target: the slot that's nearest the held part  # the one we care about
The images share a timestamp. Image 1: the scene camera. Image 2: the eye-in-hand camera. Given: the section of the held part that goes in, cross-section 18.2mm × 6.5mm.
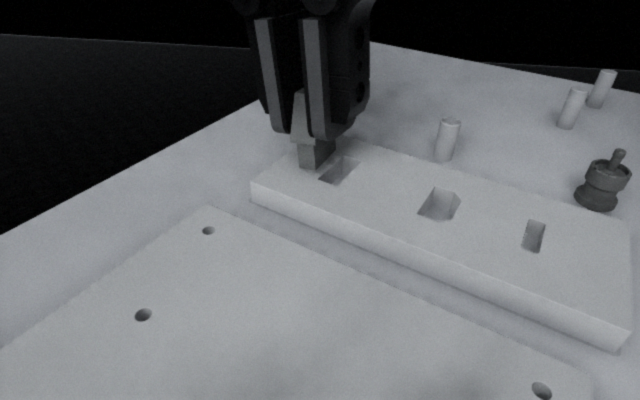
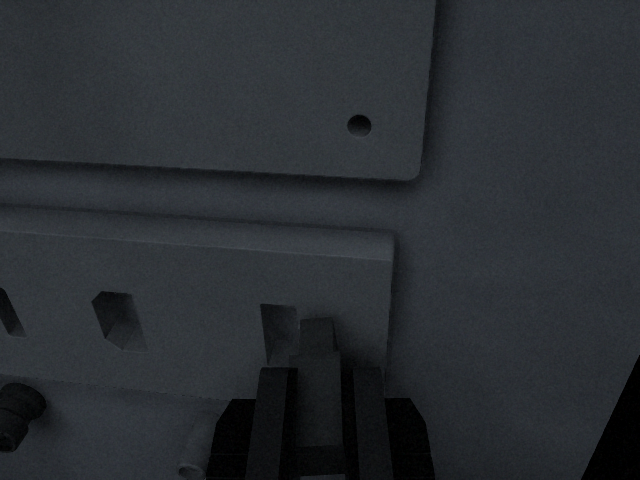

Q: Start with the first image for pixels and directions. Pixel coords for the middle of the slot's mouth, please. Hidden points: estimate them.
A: (340, 169)
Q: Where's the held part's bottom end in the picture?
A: (318, 158)
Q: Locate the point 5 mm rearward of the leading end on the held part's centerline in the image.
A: (317, 146)
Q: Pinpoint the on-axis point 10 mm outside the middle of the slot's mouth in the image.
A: (342, 145)
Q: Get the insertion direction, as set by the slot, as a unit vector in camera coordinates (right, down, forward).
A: [-0.03, 0.80, 0.60]
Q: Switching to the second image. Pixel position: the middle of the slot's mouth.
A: (281, 338)
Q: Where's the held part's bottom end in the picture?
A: (322, 348)
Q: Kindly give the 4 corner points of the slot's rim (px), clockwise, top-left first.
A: (259, 303), (296, 307), (300, 370), (267, 367)
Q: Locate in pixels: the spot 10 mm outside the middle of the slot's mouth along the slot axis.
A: (270, 375)
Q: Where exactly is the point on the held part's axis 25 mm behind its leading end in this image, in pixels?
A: (321, 458)
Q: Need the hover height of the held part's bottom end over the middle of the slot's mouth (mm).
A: 1.6 mm
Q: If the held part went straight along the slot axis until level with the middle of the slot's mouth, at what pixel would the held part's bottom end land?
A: (323, 342)
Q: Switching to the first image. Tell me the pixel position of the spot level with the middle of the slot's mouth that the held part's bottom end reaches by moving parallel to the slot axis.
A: (318, 162)
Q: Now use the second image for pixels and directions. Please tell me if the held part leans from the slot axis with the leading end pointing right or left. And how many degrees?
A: left, 8°
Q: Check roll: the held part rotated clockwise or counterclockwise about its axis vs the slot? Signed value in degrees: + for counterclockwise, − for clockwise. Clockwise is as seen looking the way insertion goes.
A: +6
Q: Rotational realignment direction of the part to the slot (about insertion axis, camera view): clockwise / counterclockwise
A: clockwise
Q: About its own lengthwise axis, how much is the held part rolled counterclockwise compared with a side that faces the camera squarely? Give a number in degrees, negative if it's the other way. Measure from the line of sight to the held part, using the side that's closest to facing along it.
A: +8
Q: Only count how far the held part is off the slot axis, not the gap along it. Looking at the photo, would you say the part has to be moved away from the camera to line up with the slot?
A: Yes
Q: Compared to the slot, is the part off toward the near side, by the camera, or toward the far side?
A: Toward the near side, 2.1 mm.
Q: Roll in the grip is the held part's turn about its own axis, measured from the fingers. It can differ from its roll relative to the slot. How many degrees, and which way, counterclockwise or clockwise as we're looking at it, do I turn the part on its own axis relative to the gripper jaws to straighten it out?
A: 6 degrees clockwise
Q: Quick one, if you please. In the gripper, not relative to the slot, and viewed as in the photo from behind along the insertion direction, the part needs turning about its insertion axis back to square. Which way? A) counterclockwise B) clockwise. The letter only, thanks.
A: B
